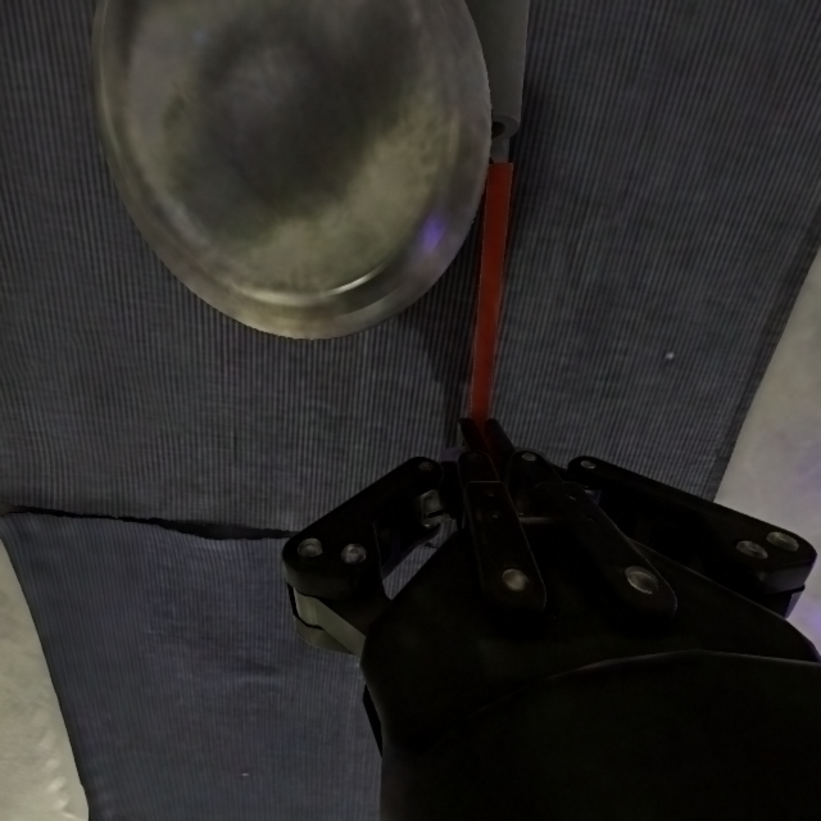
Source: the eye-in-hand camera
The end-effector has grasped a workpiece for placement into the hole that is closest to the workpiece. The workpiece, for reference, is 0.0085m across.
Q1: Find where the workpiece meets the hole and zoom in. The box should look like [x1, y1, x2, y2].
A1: [410, 60, 610, 260]
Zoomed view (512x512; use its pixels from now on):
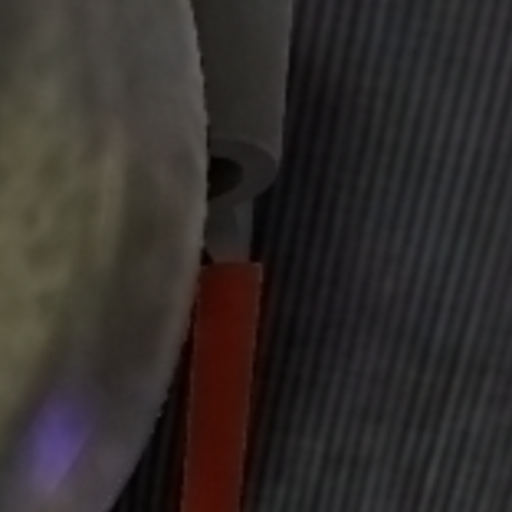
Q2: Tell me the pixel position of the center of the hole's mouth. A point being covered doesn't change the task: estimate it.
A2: [191, 180]
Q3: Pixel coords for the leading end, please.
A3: [230, 268]
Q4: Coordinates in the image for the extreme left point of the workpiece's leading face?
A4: [199, 270]
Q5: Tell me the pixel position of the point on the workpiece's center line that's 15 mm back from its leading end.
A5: [220, 392]
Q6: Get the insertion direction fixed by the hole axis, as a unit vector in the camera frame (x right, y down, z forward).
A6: [0.00, -0.95, -0.31]
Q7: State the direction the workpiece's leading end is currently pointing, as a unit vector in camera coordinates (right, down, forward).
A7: [0.00, -0.91, -0.41]
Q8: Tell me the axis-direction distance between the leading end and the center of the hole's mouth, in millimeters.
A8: 11 mm
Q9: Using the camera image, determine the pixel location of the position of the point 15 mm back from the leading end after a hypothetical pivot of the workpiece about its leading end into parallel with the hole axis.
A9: [222, 390]
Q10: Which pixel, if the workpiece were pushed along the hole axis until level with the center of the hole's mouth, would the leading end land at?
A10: [237, 169]
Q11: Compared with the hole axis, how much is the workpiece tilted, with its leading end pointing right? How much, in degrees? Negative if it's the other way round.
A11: 1
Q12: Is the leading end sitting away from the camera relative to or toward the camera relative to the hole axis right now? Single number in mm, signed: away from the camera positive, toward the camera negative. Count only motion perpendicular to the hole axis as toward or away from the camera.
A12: -2
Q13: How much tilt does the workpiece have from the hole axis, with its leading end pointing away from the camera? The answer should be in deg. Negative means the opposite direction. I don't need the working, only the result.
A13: -6
